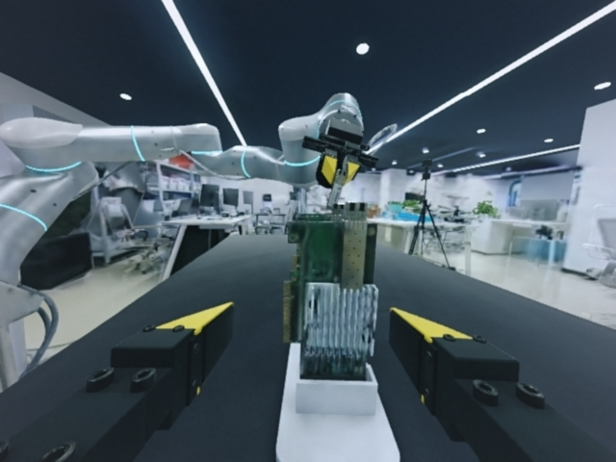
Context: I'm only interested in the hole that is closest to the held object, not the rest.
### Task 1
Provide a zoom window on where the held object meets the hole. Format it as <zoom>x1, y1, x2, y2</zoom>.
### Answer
<zoom>260, 150, 360, 250</zoom>
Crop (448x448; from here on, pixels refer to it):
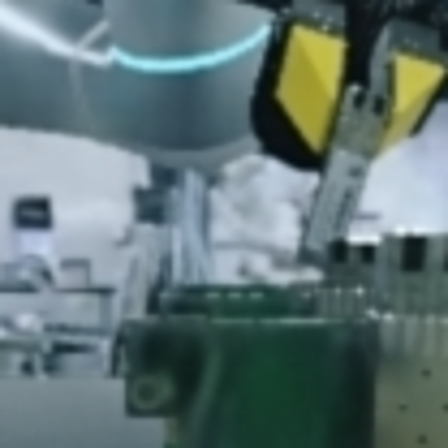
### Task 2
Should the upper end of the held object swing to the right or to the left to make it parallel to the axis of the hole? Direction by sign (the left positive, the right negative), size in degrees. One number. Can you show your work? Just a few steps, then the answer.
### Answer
Bottom at [313, 266]
50 mm back along its center line: [363, 114]
If it were straight, that would be at [319, 109]
The difference has a component of 43.5 px to the right
At about 3.22 px/mm, that's 43.5 / 3.22 = 13.5 mm
Its upper end leans asin(13.5 / 50) = 16° that way, so its bottom points to the left
=> 16
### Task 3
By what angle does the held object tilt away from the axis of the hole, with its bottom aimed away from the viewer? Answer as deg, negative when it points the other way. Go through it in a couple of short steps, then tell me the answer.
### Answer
If it were straight, the held object would be seen about 89° from end-on
It's seen about 77° from end-on
Its upper end leans 89 - 77 = 12° toward the viewer, so its bottom points away from the viewer
=> 12
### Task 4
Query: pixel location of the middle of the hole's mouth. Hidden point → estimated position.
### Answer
[314, 280]
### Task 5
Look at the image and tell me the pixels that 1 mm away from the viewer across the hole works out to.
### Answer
0.1
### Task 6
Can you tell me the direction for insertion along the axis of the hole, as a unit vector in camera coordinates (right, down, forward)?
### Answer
[-0.02, 0.99, 0.13]
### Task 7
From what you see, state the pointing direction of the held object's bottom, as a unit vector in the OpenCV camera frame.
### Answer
[-0.27, 0.90, 0.35]
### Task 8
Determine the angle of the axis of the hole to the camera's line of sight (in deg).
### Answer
88
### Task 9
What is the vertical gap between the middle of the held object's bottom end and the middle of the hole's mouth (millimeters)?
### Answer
4.4
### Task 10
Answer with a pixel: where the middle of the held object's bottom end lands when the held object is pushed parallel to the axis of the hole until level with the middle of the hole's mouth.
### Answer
[312, 280]
